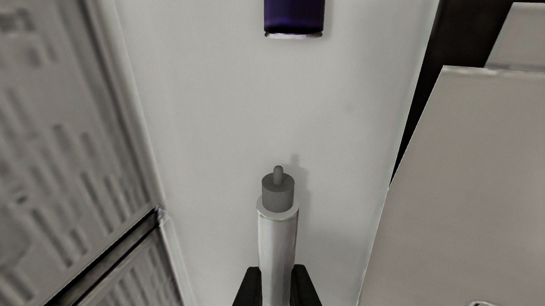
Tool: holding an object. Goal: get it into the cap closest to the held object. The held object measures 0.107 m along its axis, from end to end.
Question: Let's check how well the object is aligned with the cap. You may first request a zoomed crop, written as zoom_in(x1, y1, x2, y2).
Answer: zoom_in(150, 0, 440, 290)
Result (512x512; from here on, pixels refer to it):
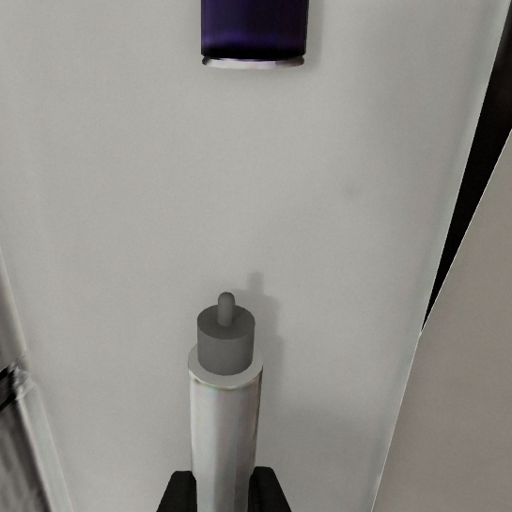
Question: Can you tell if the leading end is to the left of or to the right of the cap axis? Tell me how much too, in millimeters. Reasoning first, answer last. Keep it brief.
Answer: Leading end at [226, 293], cap at [252, 62]
Gap along the axis ≈ 32.2 mm
Pushed straight in, it lands at [227, 66]
Its miss has a component of 24.9 px left
Scale that way ≈ 8.17 px/mm
Offset = 24.9 / 8.17 = 3.0 mm
So: left, 3.0 mm
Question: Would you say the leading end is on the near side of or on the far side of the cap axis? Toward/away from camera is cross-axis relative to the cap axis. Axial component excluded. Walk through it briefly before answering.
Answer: Leading end at [226, 293], cap at [252, 62]
Gap along the axis ≈ 32.2 mm
Pushed straight in, it lands at [227, 66]
Its miss has a component of 4.2 px to the near side
Scale that way ≈ 1.04 px/mm
Offset = 4.2 / 1.04 = 4.0 mm
So: near side
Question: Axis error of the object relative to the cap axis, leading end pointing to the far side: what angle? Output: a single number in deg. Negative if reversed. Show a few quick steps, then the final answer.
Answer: Leading end at [226, 293]
50 mm back along its center line: [222, 490]
If it were straight, that would be at [225, 494]
The difference has a component of 4.1 px to the far side
At about 4.38 px/mm, that's 4.1 / 4.38 = 0.9 mm
Its rear end leans asin(0.9 / 50) = 1° that way, so its leading end points to the near side
So: -1
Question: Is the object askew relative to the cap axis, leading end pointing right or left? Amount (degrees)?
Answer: right, 1°
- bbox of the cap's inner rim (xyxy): [210, 57, 295, 68]
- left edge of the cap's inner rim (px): [209, 62]
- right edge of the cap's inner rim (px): [295, 62]
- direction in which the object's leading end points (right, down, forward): [0.01, -0.85, -0.52]
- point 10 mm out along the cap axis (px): [250, 141]
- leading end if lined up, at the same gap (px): [246, 279]
